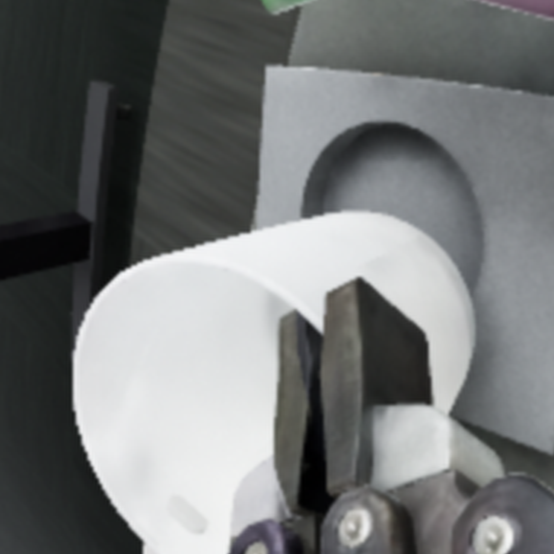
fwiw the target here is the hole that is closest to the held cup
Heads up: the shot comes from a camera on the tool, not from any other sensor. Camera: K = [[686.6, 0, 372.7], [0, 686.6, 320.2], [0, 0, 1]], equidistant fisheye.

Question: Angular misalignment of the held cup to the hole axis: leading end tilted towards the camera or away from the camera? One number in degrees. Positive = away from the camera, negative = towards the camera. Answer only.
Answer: +14.3
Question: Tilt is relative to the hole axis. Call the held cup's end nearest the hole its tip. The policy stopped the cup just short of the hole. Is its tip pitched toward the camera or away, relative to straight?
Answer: Its tip is pitched away from the camera.
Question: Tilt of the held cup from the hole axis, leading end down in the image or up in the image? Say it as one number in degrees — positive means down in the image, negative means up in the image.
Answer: -5.6
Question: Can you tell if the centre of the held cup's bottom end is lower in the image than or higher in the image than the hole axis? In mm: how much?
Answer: Lower, 23.5 mm
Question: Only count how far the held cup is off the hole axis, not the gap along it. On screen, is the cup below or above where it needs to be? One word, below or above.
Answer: below
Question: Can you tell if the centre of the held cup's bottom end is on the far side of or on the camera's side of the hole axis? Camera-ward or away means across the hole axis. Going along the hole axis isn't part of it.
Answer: Far side
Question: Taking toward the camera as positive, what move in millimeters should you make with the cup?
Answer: 6.2 mm
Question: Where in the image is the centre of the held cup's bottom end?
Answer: (368, 320)
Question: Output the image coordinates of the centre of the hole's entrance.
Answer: (384, 231)
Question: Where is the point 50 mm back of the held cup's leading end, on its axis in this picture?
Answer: (291, 381)
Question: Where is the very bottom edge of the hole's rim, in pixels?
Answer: (420, 337)
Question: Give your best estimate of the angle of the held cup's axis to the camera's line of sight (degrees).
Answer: 26.6 degrees
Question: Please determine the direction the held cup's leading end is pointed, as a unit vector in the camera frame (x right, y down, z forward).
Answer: [0.34, -0.28, 0.90]
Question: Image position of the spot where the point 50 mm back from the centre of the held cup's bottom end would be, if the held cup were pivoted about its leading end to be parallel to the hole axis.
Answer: (245, 371)
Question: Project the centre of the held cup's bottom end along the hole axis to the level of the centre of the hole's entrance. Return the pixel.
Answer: (393, 309)
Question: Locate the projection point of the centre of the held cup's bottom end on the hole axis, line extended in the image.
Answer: (358, 238)
